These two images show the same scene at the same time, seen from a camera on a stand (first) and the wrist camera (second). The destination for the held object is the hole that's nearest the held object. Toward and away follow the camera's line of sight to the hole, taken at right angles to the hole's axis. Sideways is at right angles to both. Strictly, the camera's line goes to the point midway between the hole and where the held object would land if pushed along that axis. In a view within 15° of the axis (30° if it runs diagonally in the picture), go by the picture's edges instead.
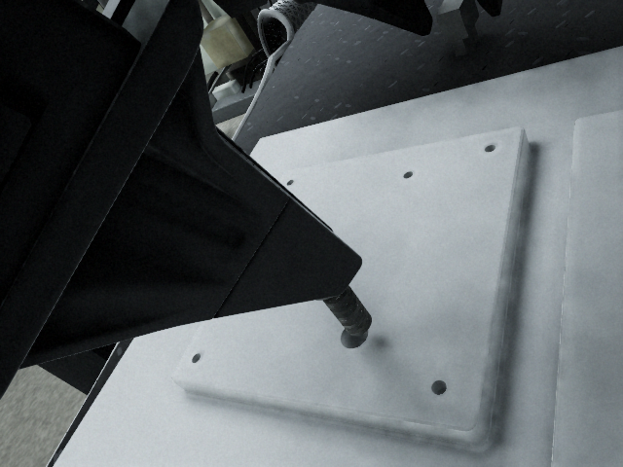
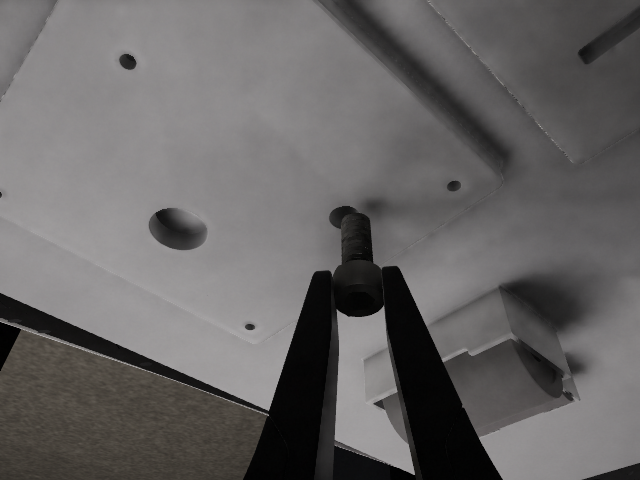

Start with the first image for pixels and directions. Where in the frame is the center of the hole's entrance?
[354, 334]
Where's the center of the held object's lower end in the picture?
[359, 324]
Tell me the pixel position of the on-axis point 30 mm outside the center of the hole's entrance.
[304, 273]
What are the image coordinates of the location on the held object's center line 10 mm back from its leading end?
[344, 304]
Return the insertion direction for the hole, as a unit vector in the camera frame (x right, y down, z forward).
[0.49, 0.65, 0.58]
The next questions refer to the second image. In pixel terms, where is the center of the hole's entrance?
[344, 218]
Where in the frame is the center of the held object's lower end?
[355, 222]
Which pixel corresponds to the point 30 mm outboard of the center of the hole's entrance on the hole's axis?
[347, 299]
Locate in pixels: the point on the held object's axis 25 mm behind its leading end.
[358, 290]
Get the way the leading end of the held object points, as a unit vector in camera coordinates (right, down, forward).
[0.02, -0.70, 0.72]
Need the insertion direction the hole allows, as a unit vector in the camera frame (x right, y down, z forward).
[0.02, -0.71, 0.71]
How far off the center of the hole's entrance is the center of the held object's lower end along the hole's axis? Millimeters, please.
5.5 mm
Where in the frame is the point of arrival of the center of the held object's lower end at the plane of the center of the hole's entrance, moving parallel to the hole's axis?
[354, 209]
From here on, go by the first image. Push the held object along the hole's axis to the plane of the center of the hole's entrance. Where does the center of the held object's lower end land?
[367, 334]
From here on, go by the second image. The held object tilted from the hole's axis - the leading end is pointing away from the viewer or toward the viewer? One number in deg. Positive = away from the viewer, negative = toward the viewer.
1
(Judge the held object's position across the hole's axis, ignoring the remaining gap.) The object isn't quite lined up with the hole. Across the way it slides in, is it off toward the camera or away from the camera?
toward
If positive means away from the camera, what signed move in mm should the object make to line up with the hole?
+3.3 mm
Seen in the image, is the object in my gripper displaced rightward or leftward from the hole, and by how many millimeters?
Rightward, 3.0 mm
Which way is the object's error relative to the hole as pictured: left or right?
Right
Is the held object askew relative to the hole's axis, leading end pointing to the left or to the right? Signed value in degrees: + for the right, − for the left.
0
